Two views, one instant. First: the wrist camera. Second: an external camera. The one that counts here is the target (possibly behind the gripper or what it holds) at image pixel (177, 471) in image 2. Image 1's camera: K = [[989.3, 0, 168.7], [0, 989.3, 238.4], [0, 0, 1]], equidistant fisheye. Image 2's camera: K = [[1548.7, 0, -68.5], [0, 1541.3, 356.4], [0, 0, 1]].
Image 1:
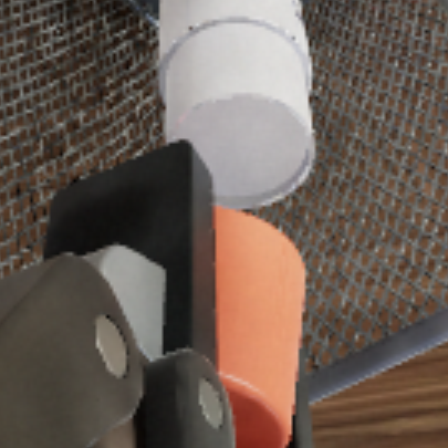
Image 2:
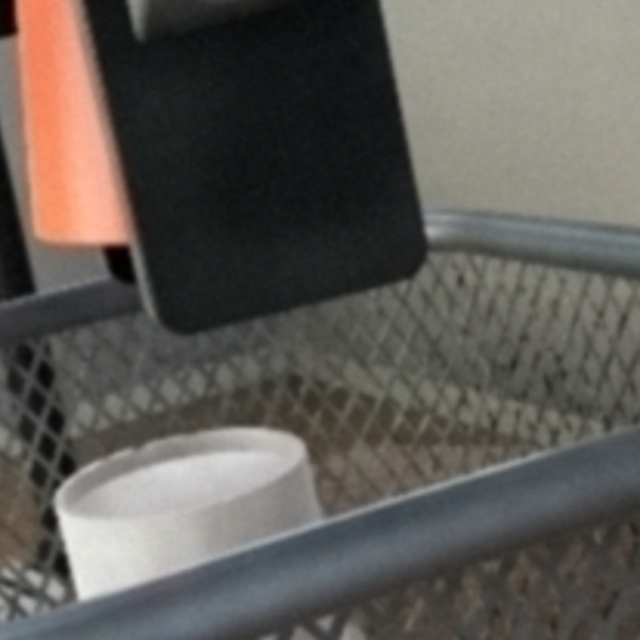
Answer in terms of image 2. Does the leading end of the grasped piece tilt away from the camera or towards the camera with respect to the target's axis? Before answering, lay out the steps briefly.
If it were straight, the grasped piece would be seen about 82° from end-on
It's seen about 84° from end-on
Its back end leans 84 - 82 = 2° away from the camera, so its leading end points towards the camera
Answer: Towards
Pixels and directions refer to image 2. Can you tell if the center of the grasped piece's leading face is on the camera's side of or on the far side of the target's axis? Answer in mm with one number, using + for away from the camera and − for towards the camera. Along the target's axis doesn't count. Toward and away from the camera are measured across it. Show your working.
Image 2: leading end at [186, 223], target at [177, 471]
Image 1: leading end at [209, 270], target at [240, 154]
Let g be the gap along the axis, d the offset away from image 2's camera, and s the offset to the right in image 2
s ≈ 5.7 mm
In image 2 it looks 21.1 mm out along the axis: 0.96 g + 0.29 d - 0.01 s = 21.1
In image 1 it looks 15.8 mm out along the axis: 0.63 g + 0.75 d + 0.2 s = 15.8
Solving: g = 21.6 mm, d = 1.4 mm
Answer: 1.4
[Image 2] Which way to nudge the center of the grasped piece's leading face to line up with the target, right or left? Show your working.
Leading end at [186, 223], target at [177, 471]
Gap along the axis ≈ 21.8 mm
Pushed straight on, it lands at [238, 454]
Its miss has a component of 63.4 px right
Scale that way ≈ 11.18 px/mm
Offset = 63.4 / 11.18 = 5.7 mm
Answer: Left
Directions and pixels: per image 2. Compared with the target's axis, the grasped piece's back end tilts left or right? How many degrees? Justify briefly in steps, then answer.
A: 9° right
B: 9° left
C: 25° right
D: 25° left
Leading end at [186, 223]
10 mm back along its center line: [178, 109]
If it were straight, that would be at [160, 112]
The difference has a component of 17.7 px right
At about 11.72 px/mm, that's 17.7 / 11.72 = 1.5 mm
Its back end leans asin(1.5 / 10) = 9° that way, so its leading end points left
Answer: A
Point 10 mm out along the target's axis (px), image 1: [242, 197]
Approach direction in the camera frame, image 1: [0.02, -0.70, 0.72]
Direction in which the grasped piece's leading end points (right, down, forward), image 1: [0.15, -0.75, 0.65]
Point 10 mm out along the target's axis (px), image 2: [153, 366]
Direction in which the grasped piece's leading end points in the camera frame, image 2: [0.10, 0.98, 0.18]
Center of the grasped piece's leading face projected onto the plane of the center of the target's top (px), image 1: [207, 168]
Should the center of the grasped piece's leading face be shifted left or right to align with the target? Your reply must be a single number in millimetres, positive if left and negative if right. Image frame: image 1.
-5.1
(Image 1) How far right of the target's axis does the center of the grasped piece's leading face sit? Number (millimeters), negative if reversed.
-5.1
